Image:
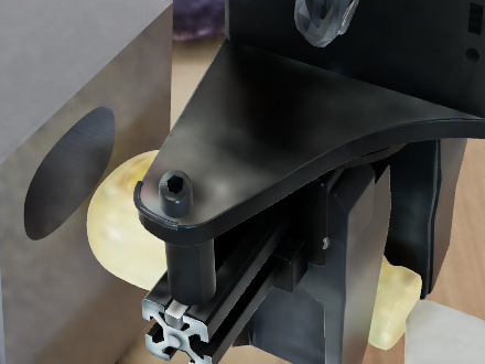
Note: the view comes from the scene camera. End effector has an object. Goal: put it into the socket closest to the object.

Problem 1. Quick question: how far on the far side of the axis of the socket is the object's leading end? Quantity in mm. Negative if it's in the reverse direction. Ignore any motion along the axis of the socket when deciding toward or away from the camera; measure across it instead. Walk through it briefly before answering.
Leading end at (101, 191), socket at (71, 172)
Gap along the axis ≈ 1.4 mm
Pushed straight in, it lands at (94, 188)
Its miss has a component of 28.0 px away from the camera
Scale that way ≈ 2.48 px/mm
Offset = 28.0 / 2.48 = 11.3 mm
=> 11.3
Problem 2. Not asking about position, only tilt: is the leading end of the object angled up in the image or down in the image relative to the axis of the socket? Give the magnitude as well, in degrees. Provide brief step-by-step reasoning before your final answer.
Leading end at (101, 191)
50 mm back along its center line: (358, 303)
If it were straight, that would be at (359, 297)
The difference has a component of 6.0 px down in the image
At about 6.12 px/mm, that's 6.0 / 6.12 = 1.0 mm
Its tail end leans asin(1.0 / 50) = 1° that way, so its leading end points up in the image
=> 1° up
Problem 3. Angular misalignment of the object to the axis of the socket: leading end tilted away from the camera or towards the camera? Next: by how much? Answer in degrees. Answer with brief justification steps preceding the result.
If it were straight, the object would be seen about 66° from end-on
It's seen about 67° from end-on
Its tail end leans 67 - 66 = 1° away from the camera, so its leading end points towards the camera
=> 1° towards
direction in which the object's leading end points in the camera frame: [-0.89, -0.35, 0.28]
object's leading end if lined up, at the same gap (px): (78, 175)
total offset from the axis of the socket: 11.3 mm
